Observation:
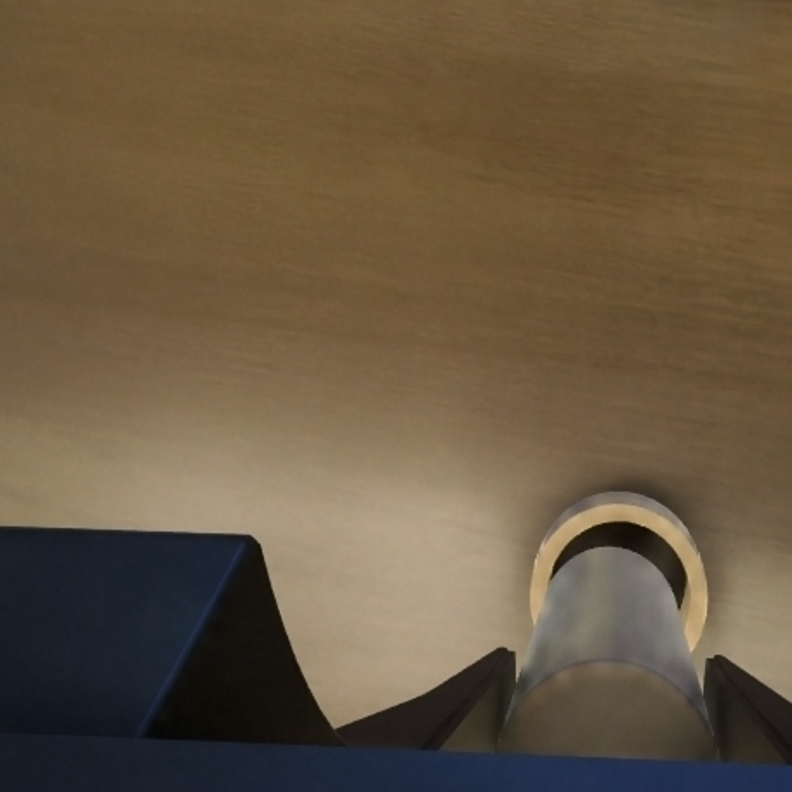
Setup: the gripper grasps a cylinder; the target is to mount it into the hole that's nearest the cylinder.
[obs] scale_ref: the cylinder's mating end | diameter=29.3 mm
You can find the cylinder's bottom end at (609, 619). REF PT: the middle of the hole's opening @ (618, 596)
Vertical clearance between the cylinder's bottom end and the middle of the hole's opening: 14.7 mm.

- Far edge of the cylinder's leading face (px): (610, 696)
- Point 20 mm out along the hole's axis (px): (619, 626)
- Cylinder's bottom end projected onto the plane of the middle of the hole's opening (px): (609, 598)
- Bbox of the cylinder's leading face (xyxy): [540, 546, 678, 696]
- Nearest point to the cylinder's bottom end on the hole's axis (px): (619, 618)

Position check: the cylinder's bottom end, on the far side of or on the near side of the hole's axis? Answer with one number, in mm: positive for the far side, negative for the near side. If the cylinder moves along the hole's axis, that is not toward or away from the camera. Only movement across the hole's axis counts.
0
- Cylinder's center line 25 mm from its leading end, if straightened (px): (609, 663)
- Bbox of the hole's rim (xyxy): [547, 521, 690, 673]

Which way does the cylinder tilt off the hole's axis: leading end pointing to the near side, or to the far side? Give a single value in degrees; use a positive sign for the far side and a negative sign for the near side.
5
